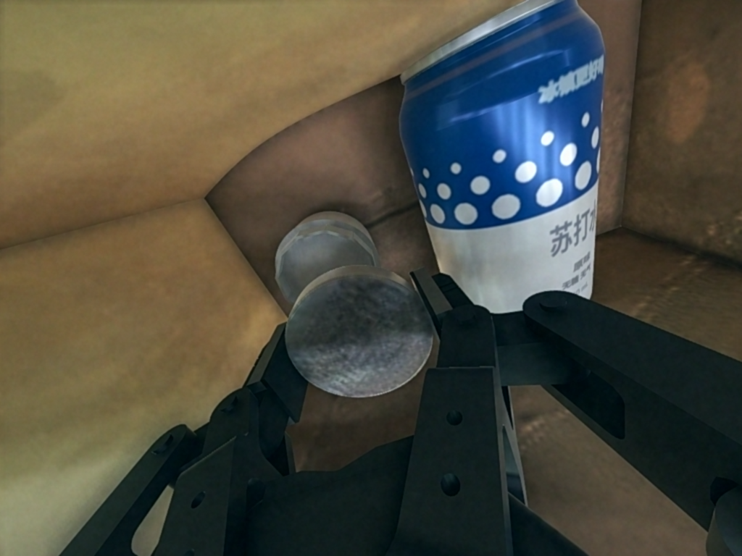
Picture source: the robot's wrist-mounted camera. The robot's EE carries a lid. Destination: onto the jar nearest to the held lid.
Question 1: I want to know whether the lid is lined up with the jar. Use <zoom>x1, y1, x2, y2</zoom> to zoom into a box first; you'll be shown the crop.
<zoom>260, 170, 500, 410</zoom>
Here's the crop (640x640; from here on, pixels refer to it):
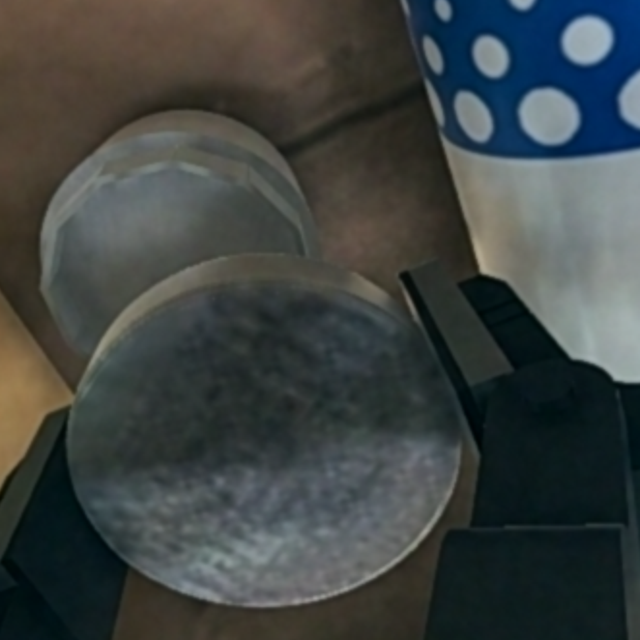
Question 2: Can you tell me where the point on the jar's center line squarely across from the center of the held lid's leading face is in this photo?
[162, 379]
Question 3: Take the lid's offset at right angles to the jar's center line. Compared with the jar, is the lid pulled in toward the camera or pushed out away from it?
Pushed out
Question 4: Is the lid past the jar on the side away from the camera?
Yes
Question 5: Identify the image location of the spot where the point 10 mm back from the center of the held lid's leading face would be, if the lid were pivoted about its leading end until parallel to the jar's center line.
[267, 464]
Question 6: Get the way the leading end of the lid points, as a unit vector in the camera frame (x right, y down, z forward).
[-0.04, -0.39, 0.92]
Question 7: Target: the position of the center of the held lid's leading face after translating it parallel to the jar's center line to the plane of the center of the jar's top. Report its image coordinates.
[264, 326]
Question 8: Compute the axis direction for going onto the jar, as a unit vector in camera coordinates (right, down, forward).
[-0.05, -0.50, 0.87]
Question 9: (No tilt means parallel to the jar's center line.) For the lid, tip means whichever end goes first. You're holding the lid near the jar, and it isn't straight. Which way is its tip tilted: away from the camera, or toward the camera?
away
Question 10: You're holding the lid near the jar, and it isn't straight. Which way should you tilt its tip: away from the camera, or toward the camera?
toward
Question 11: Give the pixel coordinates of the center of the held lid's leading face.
[266, 418]
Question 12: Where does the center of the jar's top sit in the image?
[179, 290]
